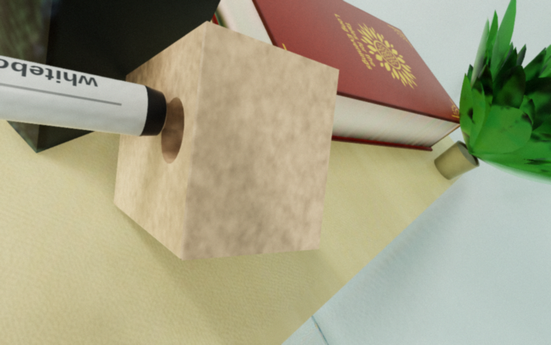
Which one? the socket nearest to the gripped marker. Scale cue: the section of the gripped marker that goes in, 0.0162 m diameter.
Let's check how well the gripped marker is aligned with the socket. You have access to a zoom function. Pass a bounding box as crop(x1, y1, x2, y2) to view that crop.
crop(0, 0, 240, 240)
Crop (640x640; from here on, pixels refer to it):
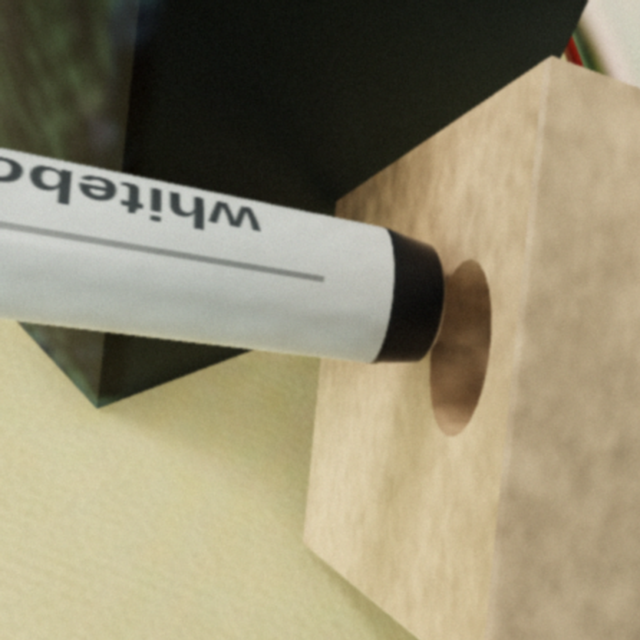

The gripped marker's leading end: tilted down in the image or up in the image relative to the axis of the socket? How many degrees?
1 deg up

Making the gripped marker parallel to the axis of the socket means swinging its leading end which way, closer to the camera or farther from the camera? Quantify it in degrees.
1 deg closer

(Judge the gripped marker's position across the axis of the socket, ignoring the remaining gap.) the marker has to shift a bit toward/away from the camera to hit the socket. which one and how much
toward, 9 mm

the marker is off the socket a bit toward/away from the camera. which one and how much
away, 9 mm
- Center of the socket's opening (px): [458, 348]
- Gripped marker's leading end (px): [429, 304]
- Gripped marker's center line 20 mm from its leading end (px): [247, 275]
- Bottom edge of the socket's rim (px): [446, 436]
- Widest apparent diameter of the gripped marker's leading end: 120 px
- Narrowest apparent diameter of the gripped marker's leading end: 37 px
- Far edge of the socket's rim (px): [431, 342]
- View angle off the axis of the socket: 72 deg
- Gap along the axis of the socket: 1 mm
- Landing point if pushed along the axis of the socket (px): [440, 306]
